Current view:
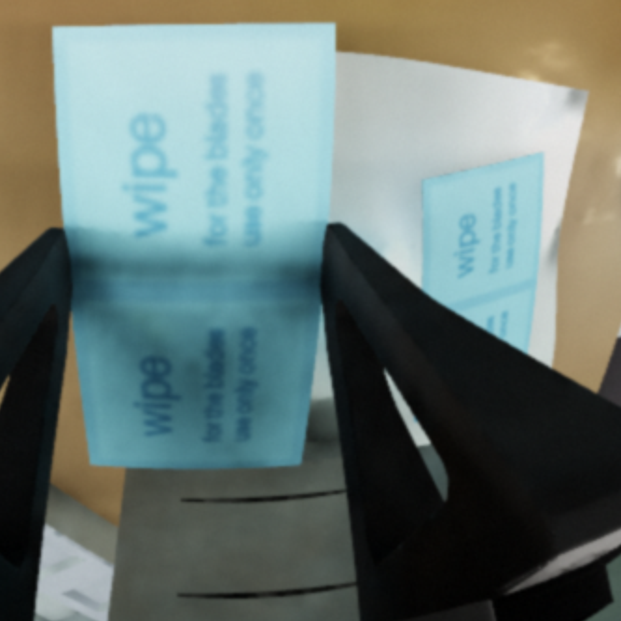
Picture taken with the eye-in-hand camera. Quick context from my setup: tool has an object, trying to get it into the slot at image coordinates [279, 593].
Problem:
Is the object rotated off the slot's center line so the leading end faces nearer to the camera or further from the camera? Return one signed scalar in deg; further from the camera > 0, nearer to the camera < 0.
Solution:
-10
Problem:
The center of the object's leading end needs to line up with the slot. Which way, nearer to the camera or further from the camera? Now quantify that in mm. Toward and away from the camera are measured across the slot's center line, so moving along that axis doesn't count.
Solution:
21.4 mm nearer
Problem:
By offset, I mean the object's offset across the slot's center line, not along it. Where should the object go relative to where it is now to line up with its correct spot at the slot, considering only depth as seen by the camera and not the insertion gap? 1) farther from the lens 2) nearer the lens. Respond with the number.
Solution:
2
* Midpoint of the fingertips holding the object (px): (195, 251)
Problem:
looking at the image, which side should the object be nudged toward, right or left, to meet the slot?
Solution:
right
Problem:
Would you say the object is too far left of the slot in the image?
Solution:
Yes
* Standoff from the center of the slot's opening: 31.0 mm
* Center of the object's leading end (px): (195, 468)
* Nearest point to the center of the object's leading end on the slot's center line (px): (294, 550)
